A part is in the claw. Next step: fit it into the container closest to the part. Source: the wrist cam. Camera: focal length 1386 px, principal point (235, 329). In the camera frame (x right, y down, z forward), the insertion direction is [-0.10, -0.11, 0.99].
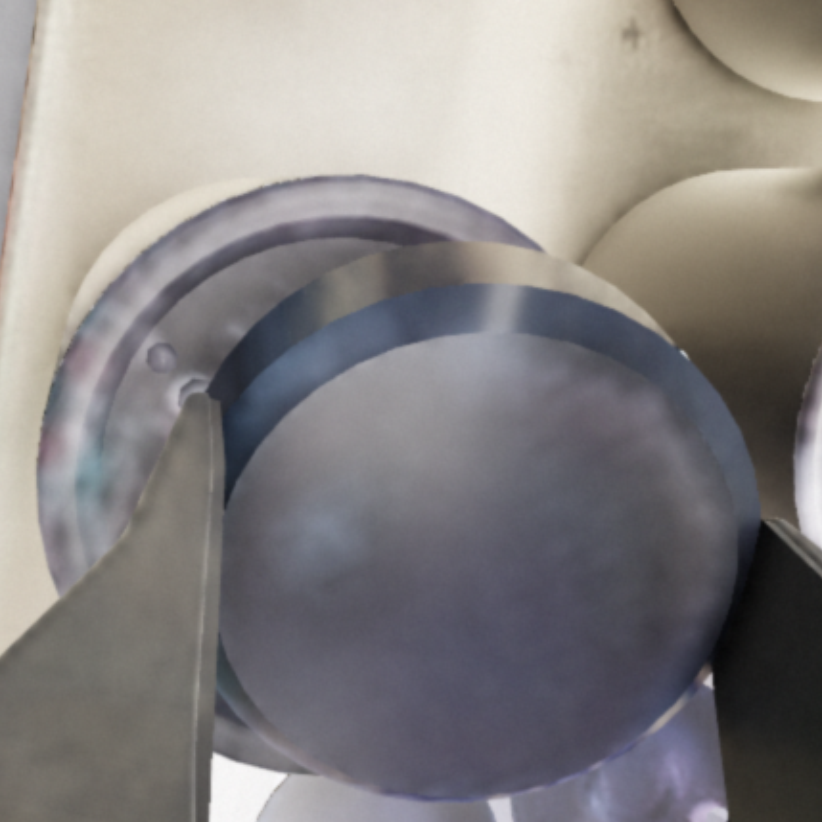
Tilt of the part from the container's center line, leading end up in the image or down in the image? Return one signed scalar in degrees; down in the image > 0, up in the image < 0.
-14
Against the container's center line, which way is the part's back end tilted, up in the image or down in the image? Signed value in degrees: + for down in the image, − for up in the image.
14
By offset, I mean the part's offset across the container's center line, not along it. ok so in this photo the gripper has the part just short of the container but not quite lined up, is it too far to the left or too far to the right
too far to the right
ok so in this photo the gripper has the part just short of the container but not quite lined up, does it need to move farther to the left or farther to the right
farther to the left
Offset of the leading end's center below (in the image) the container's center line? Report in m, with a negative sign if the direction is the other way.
-0.0009
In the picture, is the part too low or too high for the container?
It's too high in the picture.
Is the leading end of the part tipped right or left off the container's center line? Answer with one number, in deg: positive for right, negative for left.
4
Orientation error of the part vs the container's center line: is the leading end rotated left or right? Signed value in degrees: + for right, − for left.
4
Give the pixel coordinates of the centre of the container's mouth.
(347, 485)
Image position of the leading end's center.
(445, 497)
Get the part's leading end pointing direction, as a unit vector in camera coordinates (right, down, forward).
[-0.02, -0.34, 0.94]
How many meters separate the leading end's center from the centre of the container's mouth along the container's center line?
0.0110 m
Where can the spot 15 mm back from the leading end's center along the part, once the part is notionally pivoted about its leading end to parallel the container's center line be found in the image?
(483, 531)
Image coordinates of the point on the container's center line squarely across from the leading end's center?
(364, 506)
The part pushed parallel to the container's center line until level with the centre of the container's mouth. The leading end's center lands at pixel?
(422, 476)
